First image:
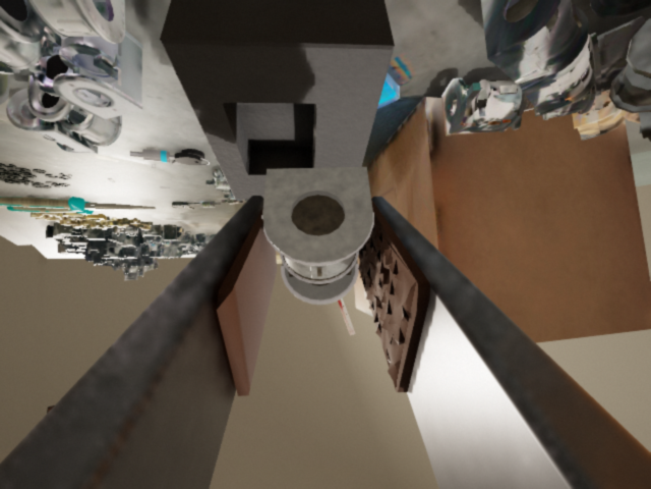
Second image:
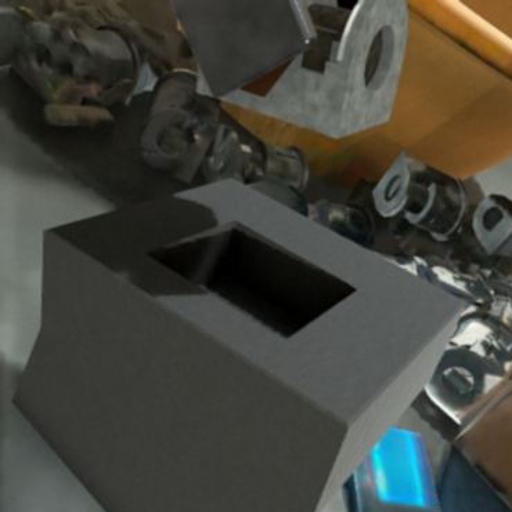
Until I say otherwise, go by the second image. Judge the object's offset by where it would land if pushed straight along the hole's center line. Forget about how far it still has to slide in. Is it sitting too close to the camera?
No
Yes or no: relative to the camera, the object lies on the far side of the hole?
Yes
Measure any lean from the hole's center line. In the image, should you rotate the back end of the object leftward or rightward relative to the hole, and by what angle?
Rightward, 5.3°
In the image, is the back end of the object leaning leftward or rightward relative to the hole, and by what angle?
Leftward, 5.3°
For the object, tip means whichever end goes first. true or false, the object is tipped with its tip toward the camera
true
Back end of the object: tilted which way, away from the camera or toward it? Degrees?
Away from the camera, 1.8°
